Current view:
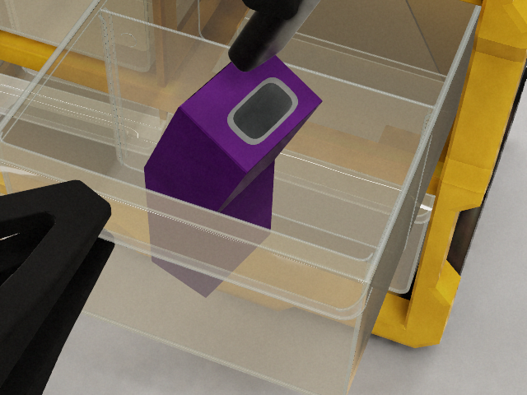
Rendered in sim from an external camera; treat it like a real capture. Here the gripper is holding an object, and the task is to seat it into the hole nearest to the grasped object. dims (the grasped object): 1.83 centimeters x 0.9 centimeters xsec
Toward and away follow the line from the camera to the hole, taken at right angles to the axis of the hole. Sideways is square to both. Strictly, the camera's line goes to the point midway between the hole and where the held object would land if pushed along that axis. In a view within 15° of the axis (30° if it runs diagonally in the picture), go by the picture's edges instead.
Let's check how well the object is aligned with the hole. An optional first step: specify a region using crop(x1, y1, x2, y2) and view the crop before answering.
crop(110, 0, 350, 240)
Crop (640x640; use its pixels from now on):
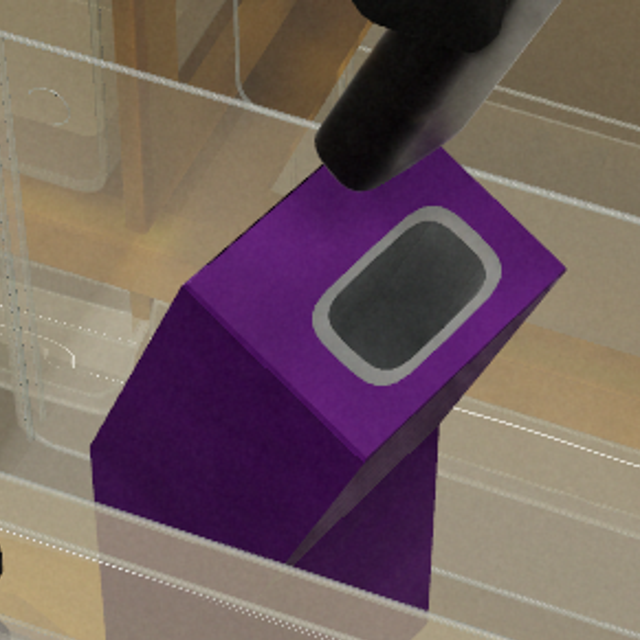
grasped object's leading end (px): [387, 134]
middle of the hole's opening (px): [408, 294]
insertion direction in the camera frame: [-0.32, 0.37, 0.87]
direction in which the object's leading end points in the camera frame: [-0.35, 0.36, 0.87]
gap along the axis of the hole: 1.44 cm
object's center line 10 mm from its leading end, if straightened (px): [418, 86]
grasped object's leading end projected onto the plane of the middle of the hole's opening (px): [345, 199]
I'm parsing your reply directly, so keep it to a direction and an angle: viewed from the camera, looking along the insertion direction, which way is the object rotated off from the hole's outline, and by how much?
clockwise 7°
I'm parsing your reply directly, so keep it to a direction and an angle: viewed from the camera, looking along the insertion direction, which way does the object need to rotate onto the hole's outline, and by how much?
counterclockwise 7°
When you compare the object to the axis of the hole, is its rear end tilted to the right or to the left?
right
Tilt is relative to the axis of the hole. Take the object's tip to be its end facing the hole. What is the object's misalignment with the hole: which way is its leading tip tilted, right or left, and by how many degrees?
Left, 2 degrees
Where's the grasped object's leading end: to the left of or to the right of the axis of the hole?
left
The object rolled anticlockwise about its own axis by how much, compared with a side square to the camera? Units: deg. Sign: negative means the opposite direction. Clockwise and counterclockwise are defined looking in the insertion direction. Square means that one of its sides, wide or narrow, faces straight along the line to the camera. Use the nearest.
-18
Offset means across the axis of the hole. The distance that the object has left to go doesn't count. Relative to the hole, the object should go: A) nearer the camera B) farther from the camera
A
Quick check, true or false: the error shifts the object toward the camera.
False
